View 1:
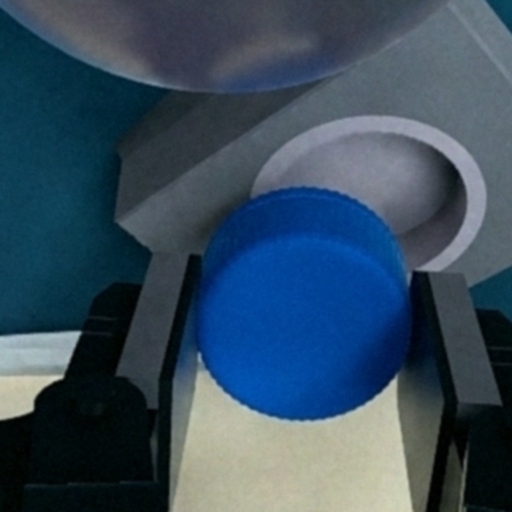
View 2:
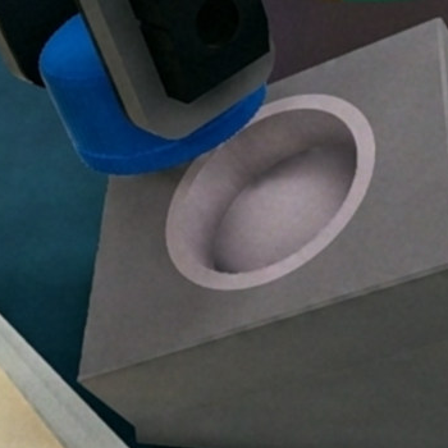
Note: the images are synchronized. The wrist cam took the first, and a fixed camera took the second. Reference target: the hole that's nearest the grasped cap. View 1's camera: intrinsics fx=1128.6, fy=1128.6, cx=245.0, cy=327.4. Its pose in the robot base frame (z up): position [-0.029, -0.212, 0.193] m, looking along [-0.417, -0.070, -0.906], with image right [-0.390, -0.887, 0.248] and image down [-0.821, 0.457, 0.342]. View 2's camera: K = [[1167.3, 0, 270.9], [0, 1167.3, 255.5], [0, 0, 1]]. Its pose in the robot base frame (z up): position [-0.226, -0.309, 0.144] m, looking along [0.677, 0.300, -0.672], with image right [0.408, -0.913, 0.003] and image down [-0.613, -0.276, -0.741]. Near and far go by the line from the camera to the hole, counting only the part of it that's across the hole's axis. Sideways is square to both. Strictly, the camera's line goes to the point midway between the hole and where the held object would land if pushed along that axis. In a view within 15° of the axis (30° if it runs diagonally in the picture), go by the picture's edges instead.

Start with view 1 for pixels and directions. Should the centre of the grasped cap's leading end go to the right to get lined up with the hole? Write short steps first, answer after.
Leading end at (302, 280), hole at (366, 211)
Gap along the axis ≈ 15.0 mm
Pushed straight in, it lands at (300, 213)
Its miss has a component of 65.7 px to the left
Scale that way ≈ 6.27 px/mm
Offset = 65.7 / 6.27 = 10.5 mm
So: yes
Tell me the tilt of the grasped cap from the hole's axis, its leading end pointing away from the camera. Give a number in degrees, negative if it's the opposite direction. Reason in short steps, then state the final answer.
If it were straight, the grasped cap would be seen about 45° from end-on
It's seen about 28° from end-on
Its rear end leans 45 - 28 = 17° nearer to the camera, so its leading end points further from the camera
So: 17
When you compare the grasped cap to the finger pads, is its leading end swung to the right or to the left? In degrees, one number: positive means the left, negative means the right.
1
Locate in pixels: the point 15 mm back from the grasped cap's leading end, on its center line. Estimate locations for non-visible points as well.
(303, 330)
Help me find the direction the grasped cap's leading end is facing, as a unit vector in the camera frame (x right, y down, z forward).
[0.04, -0.50, 0.87]
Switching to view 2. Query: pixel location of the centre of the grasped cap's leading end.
(172, 116)
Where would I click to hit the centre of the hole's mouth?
(266, 187)
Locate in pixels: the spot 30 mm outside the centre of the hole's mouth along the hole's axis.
(159, 61)
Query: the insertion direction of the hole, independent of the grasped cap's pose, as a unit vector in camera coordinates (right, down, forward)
[0.49, 0.55, 0.67]
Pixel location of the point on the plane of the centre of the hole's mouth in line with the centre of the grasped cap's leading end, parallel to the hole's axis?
(222, 174)
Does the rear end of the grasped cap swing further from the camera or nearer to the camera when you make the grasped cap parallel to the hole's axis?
nearer
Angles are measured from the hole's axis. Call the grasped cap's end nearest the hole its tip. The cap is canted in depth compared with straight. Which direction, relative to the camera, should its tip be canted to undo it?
Away from the camera
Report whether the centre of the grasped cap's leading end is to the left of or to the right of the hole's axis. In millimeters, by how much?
left, 3.9 mm
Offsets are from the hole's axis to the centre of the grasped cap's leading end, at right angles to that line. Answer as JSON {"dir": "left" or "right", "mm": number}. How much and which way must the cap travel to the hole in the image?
{"dir": "right", "mm": 3.9}
